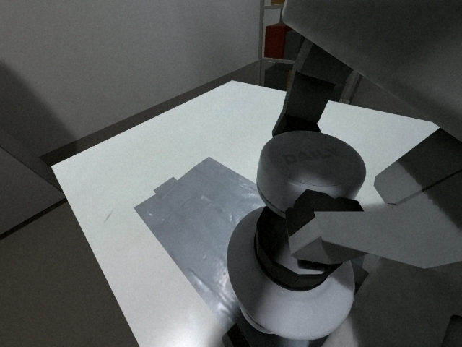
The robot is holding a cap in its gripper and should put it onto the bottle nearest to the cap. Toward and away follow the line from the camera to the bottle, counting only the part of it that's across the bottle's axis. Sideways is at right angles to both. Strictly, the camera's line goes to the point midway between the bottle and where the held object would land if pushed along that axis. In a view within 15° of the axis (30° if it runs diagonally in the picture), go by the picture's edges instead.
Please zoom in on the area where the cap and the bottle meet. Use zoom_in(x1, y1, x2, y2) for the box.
zoom_in(200, 110, 430, 340)
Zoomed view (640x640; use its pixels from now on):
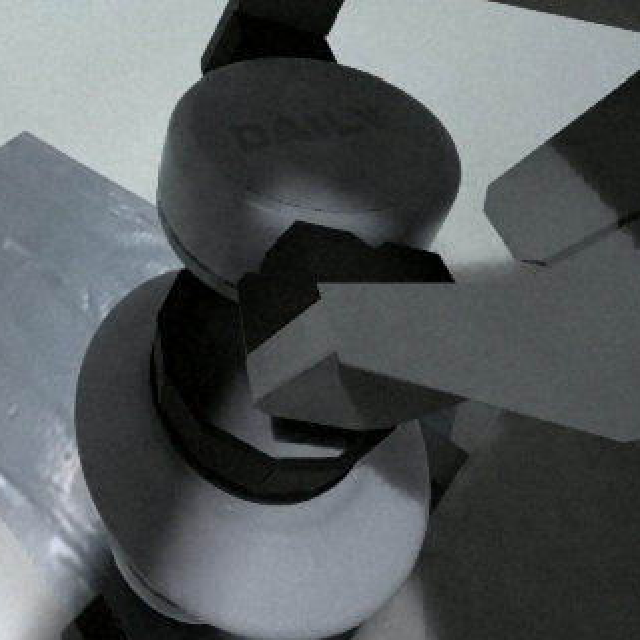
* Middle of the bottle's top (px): [273, 338]
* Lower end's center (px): [276, 209]
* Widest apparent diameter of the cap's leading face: 263 px
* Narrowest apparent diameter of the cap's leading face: 179 px
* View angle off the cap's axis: 43°
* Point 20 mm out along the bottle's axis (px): [311, 265]
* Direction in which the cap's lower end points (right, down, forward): [0.07, 0.70, 0.71]
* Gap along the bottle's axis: 0.0059 m
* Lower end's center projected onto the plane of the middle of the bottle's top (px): [269, 230]
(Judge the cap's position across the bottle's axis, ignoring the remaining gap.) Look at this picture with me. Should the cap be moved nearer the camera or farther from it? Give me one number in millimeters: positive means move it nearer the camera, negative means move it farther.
+19.1 mm
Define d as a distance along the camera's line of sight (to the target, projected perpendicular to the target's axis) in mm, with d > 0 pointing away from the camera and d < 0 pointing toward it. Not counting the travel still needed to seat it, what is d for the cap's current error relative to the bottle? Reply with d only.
19.1
